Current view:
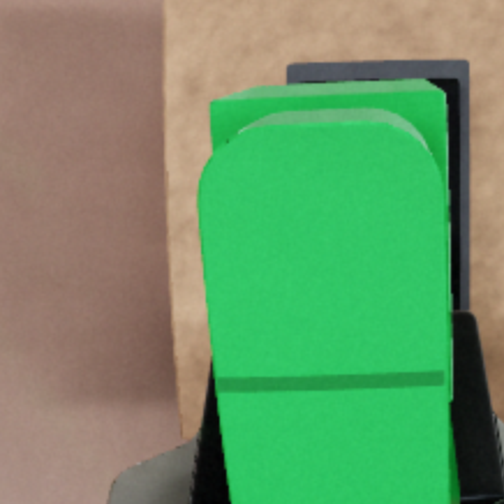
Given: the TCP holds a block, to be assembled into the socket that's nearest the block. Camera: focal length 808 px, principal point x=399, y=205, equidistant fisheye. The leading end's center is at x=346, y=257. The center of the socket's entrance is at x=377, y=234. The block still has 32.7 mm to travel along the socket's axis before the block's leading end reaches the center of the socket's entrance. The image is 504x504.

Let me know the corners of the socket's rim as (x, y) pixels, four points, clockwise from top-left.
x=295, y=81, x=459, y=77, x=459, y=384, x=302, y=378
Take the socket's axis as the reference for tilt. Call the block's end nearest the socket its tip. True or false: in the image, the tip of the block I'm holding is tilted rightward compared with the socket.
False
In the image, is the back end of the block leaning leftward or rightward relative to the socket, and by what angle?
Rightward, 9.9°
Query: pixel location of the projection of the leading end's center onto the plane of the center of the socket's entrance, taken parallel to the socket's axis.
x=377, y=233
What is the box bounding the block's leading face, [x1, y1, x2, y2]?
[249, 78, 437, 416]
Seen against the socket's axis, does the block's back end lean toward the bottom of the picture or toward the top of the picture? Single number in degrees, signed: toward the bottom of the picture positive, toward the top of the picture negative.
5.5
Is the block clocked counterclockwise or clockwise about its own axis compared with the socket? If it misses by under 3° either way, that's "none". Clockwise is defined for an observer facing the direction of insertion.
none
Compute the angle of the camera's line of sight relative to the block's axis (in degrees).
14.9°
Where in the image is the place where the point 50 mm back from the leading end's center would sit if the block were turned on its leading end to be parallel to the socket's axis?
x=262, y=322
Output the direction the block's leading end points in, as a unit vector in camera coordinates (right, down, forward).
[-0.03, -0.19, 0.98]
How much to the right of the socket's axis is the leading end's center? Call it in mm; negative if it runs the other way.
0
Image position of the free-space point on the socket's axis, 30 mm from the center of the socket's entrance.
x=350, y=255
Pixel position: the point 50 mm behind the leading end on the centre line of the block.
x=333, y=361
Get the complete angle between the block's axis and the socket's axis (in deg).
11.4°
